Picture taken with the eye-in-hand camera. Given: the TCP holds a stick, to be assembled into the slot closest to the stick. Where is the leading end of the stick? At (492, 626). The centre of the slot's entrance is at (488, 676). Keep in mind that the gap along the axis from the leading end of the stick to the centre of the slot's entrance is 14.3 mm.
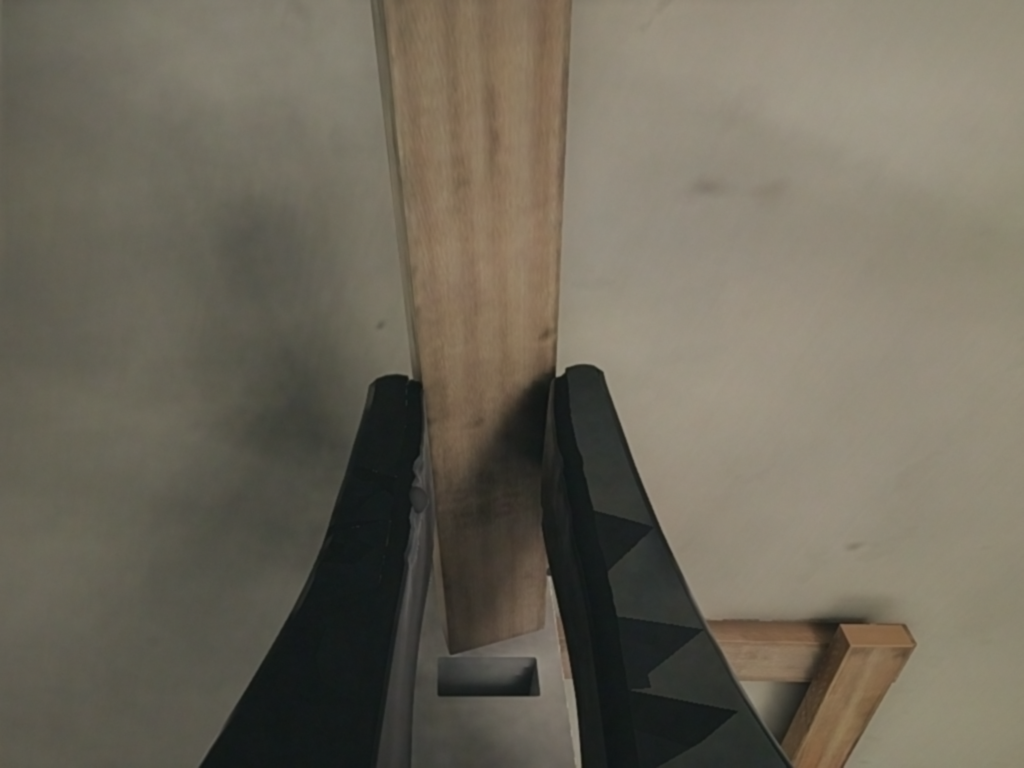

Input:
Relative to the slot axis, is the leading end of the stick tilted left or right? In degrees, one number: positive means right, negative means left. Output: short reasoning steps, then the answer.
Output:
Leading end at (492, 626)
50 mm back along its center line: (486, 426)
If it were straight, that would be at (522, 397)
The difference has a component of 31.1 px left
At about 7.06 px/mm, that's 31.1 / 7.06 = 4.4 mm
Its tail end leans asin(4.4 / 50) = 5° that way, so its leading end points right
=> +5
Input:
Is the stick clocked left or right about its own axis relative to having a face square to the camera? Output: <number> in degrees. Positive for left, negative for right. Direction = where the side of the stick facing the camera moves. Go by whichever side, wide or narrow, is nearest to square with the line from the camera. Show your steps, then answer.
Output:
Across its leading end, its midline runs from (444, 639) to (539, 612)
Square to the camera, that would run from (443, 628) to (541, 623)
So it's rolled about 15° right
=> -15
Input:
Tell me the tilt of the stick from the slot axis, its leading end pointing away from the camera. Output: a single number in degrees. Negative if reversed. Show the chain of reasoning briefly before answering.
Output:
If it were straight, the stick would be seen about 40° from end-on
It's seen about 32° from end-on
Its tail end leans 40 - 32 = 8° towards the camera, so its leading end points away from the camera
=> +8
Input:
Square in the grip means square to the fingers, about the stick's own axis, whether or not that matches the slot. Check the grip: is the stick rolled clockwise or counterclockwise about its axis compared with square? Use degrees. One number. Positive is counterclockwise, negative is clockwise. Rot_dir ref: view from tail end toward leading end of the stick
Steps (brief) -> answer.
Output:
Across its leading end, its midline runs from (444, 639) to (539, 612)
Square in the fingers, that would run from (443, 627) to (541, 624)
So it's rolled about 16° counterclockwise
=> +16
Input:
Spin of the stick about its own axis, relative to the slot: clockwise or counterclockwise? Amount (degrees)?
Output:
counterclockwise, 14°
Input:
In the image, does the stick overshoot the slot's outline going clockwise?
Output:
No.
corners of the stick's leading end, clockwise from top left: (439, 622), (532, 596), (545, 629), (450, 657)
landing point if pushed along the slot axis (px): (486, 676)
